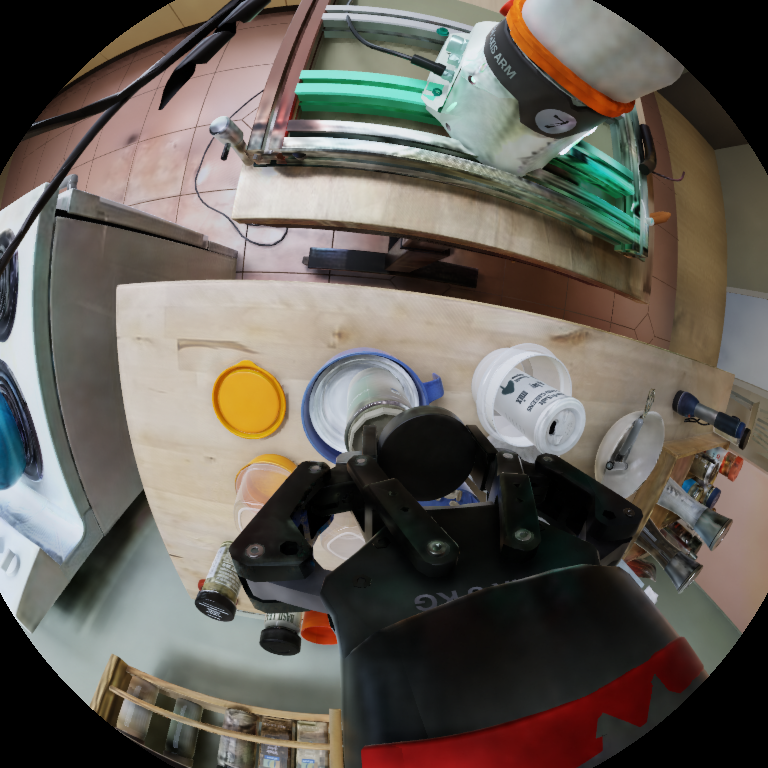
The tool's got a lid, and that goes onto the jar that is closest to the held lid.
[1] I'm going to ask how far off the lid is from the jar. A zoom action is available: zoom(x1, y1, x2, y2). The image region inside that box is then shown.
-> zoom(320, 360, 530, 570)
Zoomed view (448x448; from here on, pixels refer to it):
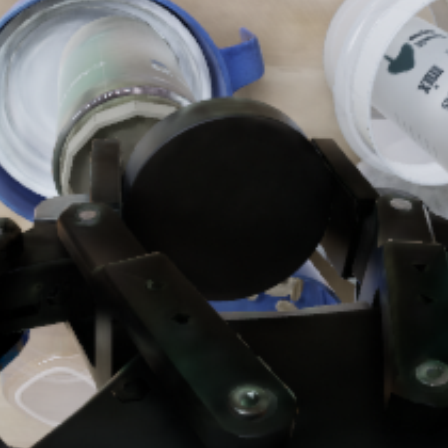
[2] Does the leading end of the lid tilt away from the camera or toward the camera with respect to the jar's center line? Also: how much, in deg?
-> Away, 4°
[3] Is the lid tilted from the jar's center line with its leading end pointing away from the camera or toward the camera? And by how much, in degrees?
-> Away, 4°
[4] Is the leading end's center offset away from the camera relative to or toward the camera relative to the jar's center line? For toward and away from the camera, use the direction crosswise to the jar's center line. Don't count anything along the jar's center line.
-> Toward
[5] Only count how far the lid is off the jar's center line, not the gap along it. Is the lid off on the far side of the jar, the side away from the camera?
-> No
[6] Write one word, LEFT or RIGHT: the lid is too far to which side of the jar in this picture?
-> RIGHT
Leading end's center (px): (221, 192)
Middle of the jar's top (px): (141, 183)
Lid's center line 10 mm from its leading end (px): (229, 210)
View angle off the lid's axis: 28°
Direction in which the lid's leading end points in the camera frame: [-0.06, -0.23, 0.97]
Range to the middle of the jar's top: 17.9 cm
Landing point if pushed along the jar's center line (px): (206, 157)
